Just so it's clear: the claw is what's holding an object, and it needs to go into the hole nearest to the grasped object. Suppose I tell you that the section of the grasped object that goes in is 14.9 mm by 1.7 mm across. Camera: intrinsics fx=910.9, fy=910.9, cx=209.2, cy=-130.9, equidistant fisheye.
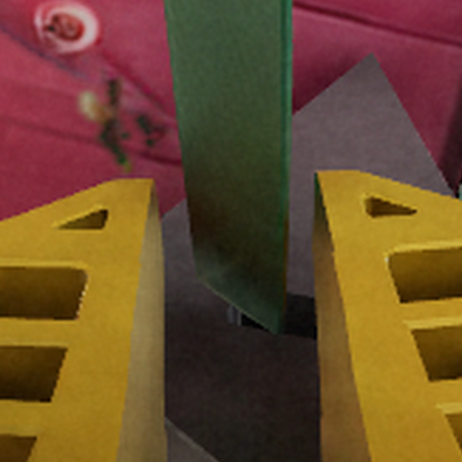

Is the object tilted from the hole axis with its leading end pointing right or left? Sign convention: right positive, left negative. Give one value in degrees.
4

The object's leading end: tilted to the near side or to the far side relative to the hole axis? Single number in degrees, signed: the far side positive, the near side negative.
5

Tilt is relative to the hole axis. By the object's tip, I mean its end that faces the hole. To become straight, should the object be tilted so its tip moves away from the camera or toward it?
It should be tilted so its tip moves toward the camera.

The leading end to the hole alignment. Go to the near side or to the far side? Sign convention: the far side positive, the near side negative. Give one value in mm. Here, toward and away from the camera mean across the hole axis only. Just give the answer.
4.7

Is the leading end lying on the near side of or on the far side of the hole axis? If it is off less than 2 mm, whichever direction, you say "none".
near side

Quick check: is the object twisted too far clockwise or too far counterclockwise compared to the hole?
clockwise

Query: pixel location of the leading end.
(239, 305)

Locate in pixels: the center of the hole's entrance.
(308, 316)

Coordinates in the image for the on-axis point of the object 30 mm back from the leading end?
(222, 127)

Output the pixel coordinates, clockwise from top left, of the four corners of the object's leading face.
(193, 277), (203, 270), (287, 334), (278, 342)

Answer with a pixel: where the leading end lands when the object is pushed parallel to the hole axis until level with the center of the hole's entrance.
(237, 340)

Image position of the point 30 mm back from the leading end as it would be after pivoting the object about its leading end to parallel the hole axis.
(247, 110)

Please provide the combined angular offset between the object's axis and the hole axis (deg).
7°

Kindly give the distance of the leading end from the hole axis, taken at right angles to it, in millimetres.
9.6 mm
